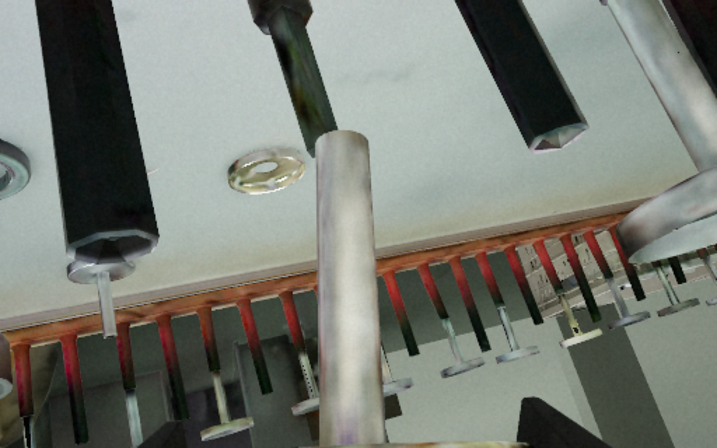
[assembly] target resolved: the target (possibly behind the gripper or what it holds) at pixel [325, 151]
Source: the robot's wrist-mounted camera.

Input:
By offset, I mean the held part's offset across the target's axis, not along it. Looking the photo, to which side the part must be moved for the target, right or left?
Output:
Left
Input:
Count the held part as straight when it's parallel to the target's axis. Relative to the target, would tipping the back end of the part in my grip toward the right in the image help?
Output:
Yes
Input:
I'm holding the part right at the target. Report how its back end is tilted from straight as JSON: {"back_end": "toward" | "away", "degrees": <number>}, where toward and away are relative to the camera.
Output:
{"back_end": "toward", "degrees": 6}
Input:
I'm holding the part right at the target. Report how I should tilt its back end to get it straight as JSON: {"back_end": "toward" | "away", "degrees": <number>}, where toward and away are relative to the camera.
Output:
{"back_end": "away", "degrees": 6}
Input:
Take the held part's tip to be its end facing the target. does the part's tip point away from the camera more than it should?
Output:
yes
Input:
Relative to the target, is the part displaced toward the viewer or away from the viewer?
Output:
Toward the viewer
